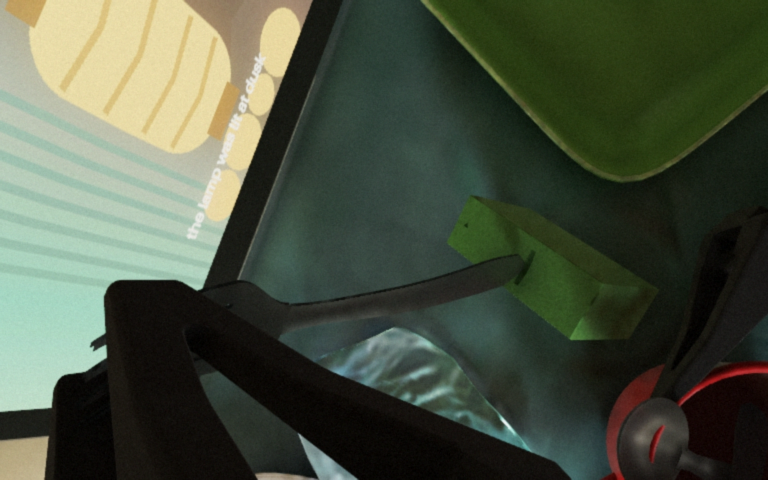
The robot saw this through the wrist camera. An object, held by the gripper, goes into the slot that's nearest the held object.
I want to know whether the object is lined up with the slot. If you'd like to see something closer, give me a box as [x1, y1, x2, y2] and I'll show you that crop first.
[450, 220, 570, 340]
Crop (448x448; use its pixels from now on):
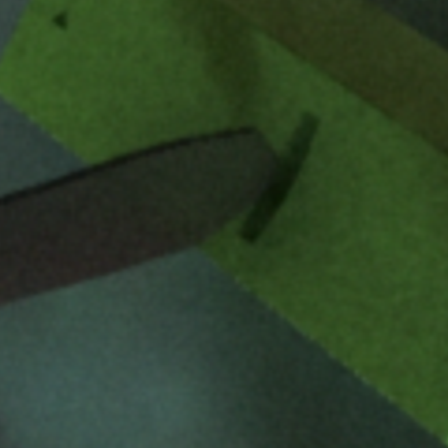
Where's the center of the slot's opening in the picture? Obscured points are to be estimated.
(281, 180)
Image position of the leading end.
(265, 179)
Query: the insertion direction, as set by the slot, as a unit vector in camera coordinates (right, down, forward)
[0.73, 0.10, 0.68]
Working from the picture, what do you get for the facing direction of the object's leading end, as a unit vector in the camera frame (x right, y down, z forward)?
[0.61, -0.05, 0.79]
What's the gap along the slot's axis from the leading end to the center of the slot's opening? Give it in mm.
3.3 mm
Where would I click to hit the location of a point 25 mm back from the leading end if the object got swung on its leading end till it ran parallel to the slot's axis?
(121, 162)
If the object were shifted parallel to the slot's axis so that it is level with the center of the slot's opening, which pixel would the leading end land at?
(283, 182)
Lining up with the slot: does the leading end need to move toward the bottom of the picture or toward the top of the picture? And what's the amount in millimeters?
Up, 0.2 mm
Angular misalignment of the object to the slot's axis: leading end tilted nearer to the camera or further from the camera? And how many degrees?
Further, 10 degrees
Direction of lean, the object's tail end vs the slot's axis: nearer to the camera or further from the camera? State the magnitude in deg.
Nearer, 10 degrees
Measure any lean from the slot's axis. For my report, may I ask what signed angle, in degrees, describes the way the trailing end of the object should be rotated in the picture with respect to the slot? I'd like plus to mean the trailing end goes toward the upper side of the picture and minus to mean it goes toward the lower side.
+8°
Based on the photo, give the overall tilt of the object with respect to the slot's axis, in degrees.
13 degrees
